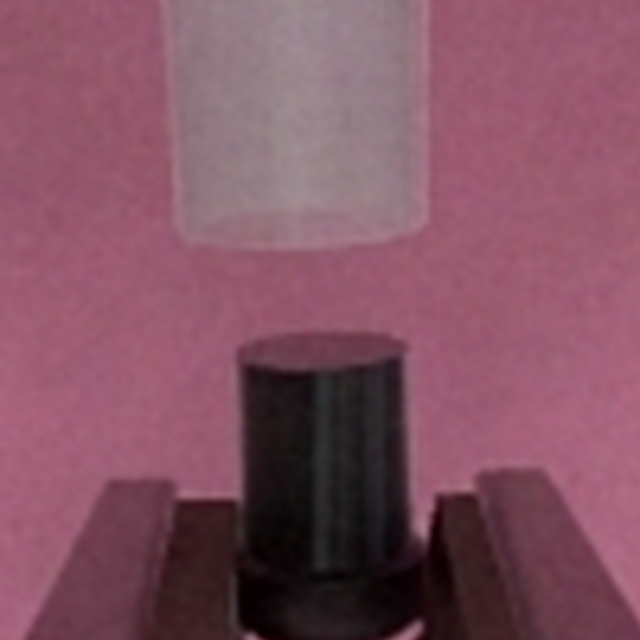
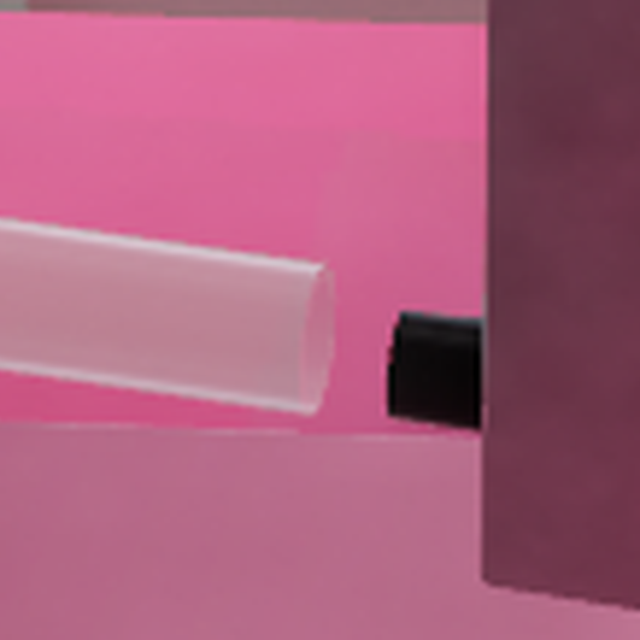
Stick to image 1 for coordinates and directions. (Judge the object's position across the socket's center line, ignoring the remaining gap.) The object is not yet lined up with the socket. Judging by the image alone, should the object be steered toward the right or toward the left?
Toward the left
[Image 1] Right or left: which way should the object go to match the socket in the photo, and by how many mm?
Left, 0.7 mm
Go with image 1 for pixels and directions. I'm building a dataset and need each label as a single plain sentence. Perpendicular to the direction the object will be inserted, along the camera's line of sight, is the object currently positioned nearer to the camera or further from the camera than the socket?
It is positioned further from the camera.
